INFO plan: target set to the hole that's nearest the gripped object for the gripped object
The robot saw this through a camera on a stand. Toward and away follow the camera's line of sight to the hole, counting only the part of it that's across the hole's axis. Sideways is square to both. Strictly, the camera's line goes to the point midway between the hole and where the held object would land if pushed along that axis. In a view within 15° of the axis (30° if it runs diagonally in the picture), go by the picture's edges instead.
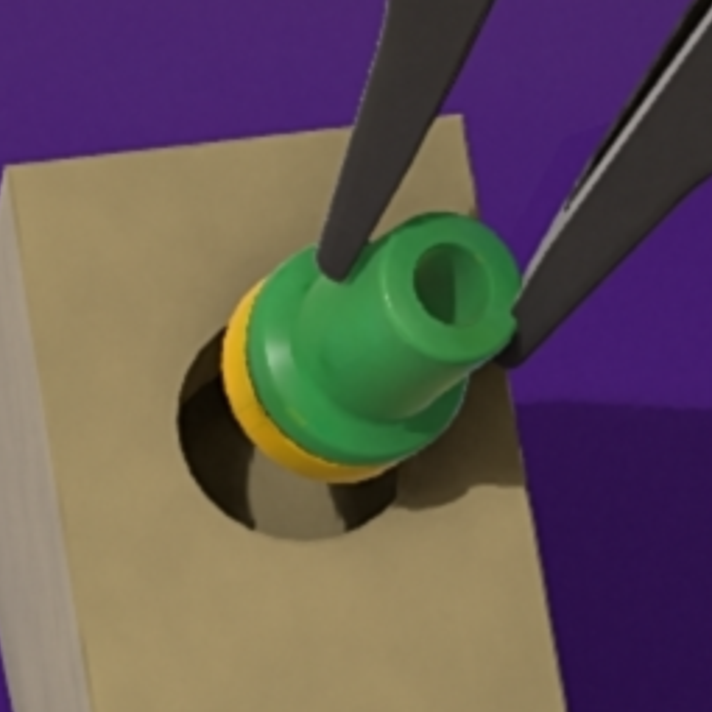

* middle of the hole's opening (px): (299, 422)
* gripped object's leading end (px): (324, 375)
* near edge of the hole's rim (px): (256, 532)
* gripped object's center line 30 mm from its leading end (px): (448, 288)
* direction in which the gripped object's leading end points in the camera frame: [-0.39, 0.25, 0.89]
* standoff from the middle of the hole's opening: 4.6 mm
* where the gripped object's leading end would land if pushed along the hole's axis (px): (319, 389)
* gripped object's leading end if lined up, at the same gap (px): (304, 408)
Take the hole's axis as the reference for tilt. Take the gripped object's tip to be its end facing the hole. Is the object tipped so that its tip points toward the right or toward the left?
Its tip points toward the left.
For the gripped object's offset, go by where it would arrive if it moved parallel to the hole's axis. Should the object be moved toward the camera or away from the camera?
toward the camera
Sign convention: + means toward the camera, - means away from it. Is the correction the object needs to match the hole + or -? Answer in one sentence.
The correction is +.
